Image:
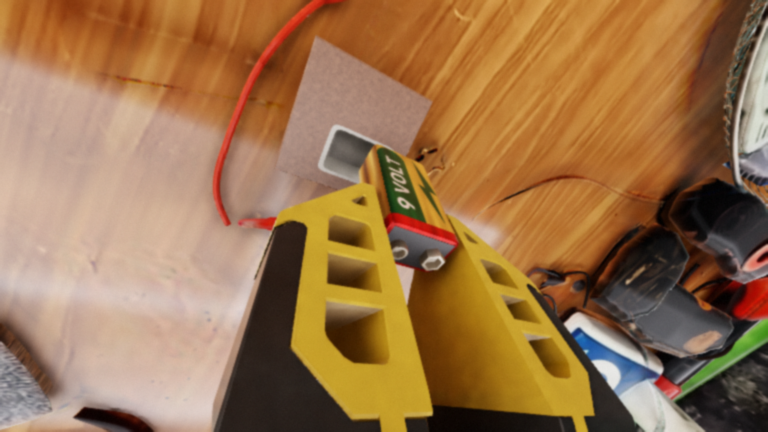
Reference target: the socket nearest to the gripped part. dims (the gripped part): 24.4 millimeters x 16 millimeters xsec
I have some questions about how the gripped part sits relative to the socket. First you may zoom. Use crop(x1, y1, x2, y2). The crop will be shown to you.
crop(340, 80, 560, 300)
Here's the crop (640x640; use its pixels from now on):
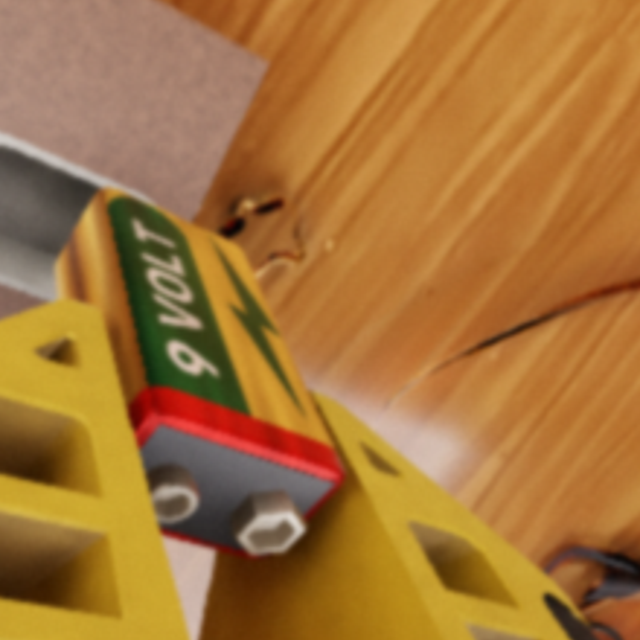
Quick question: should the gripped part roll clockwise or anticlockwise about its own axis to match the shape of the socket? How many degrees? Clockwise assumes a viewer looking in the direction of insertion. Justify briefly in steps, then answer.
Across its leading end, its midline runs from (73, 227) to (218, 290)
Matched to the socket, that would run from (73, 229) to (219, 288)
So it's rolled about 1° clockwise
=> Anticlockwise, 1 deg
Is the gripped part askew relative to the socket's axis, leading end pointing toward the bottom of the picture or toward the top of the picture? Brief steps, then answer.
Leading end at (149, 260)
30 mm back along its center line: (188, 396)
If it were straight, that would be at (224, 341)
The difference has a component of 55.4 px toward the bottom of the picture
At about 7.97 px/mm, that's 55.4 / 7.97 = 7.0 mm
Its back end leans asin(7.0 / 30) = 13° that way, so its leading end points toward the top of the picture
=> Up
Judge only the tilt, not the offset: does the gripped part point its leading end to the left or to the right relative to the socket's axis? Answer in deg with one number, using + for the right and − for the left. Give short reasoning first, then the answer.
Leading end at (149, 260)
30 mm back along its center line: (188, 396)
If it were straight, that would be at (224, 341)
The difference has a component of 30.3 px to the left
At about 8.41 px/mm, that's 30.3 / 8.41 = 3.6 mm
Its back end leans asin(3.6 / 30) = 7° that way, so its leading end points to the right
=> 7
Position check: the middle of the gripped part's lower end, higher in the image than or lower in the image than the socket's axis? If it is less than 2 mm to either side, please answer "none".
none
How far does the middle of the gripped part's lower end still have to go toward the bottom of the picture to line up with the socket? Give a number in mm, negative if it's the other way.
1.5
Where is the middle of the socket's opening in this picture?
(49, 230)
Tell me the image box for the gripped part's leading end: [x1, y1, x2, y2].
[48, 178, 248, 329]
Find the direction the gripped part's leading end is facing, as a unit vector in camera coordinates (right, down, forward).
[-0.13, -0.65, 0.75]
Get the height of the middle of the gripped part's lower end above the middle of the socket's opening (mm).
24.4 mm
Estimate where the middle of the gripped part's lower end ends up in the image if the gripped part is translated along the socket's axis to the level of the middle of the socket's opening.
(109, 217)
